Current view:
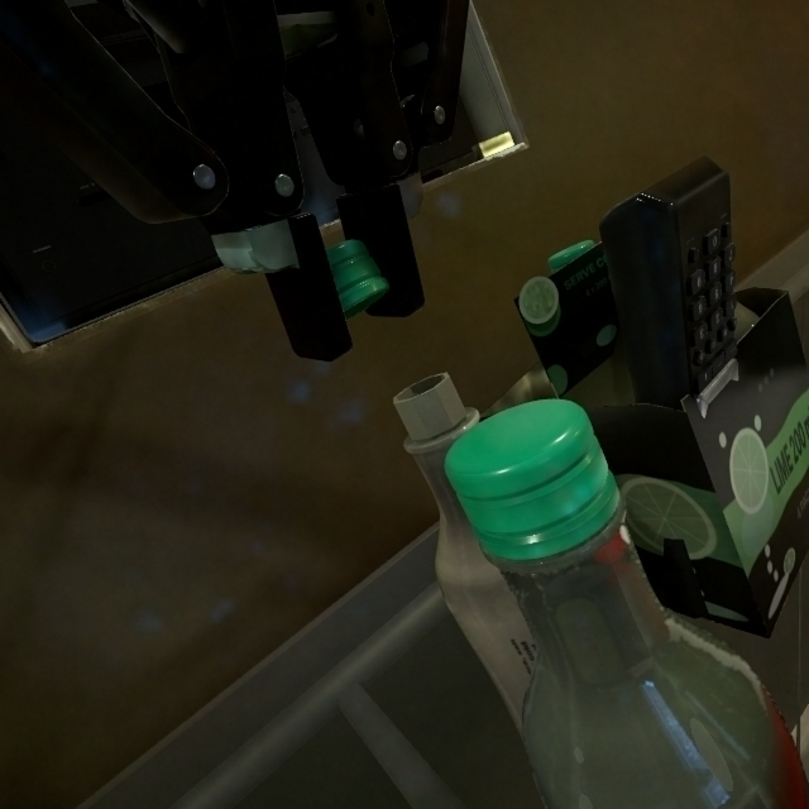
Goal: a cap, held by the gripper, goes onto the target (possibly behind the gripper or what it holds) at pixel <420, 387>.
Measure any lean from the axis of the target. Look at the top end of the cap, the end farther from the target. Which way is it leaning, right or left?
Left

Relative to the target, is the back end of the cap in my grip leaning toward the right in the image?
No

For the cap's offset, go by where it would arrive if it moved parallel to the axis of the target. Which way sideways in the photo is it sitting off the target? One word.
left

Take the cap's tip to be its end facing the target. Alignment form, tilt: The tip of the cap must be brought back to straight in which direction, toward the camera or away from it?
The tip must be brought back 8° away from the camera.

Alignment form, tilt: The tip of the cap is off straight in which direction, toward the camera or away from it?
The tip is off straight by 8° toward the camera.

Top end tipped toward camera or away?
away
